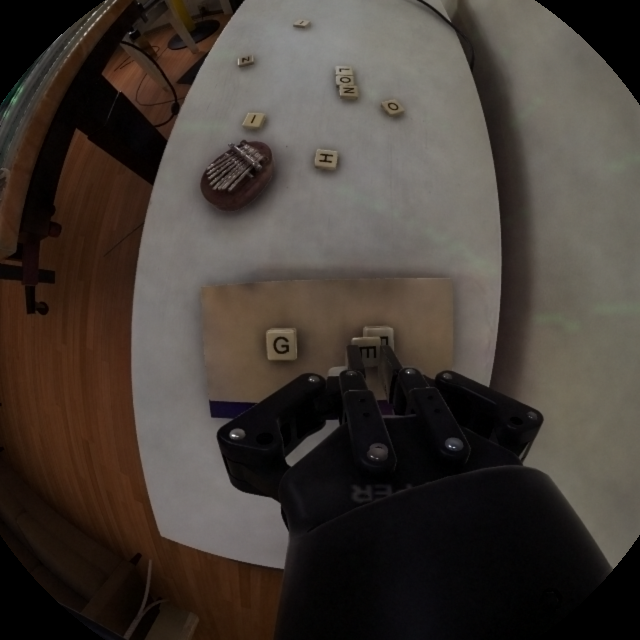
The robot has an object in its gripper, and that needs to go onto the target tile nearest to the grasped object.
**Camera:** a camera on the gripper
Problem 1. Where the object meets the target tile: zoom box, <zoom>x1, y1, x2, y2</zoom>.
<zoom>320, 290, 420, 390</zoom>
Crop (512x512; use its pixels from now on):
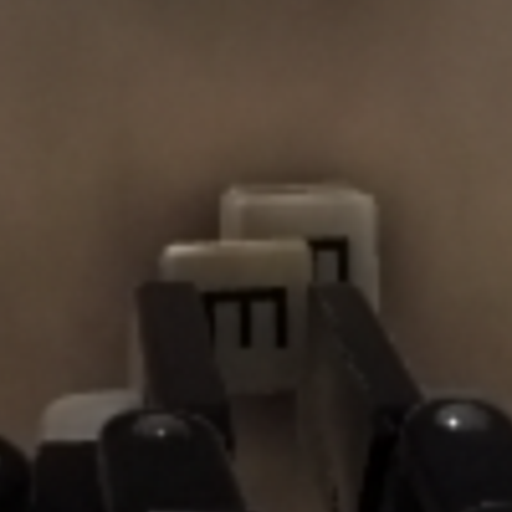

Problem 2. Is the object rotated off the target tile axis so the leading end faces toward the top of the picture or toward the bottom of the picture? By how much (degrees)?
Unclear from this view: somewhere between 17 degrees up and 15 degrees down. I'd look again from closer, or from another side.

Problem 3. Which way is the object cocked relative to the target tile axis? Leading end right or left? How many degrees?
Hard to tell from this view: somewhere between 19 degrees left and 14 degrees right. A closer look or another angle would help.

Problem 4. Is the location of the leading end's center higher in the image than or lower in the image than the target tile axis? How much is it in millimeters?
lower, 5.7 mm

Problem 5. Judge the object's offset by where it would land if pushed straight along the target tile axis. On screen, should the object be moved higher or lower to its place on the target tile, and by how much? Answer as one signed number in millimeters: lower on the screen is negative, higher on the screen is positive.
+5.7 mm

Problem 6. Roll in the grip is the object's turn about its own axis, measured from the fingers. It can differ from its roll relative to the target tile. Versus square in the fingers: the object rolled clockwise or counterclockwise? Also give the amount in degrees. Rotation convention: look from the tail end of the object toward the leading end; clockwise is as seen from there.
counterclockwise, 3 degrees

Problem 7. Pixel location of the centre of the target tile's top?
[308, 268]

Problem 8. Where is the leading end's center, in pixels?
[235, 314]

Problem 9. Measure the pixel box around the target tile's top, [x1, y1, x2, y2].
[235, 193, 379, 344]

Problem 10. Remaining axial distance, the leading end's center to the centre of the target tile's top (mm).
Unclear when looking along the axis: probably 0 to 11 mm. A look from the side would help.

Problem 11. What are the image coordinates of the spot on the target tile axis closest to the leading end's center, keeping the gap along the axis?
[312, 270]

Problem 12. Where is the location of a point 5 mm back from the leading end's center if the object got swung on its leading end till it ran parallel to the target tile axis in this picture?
[241, 320]

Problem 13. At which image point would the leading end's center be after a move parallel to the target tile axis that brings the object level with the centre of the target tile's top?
[233, 312]
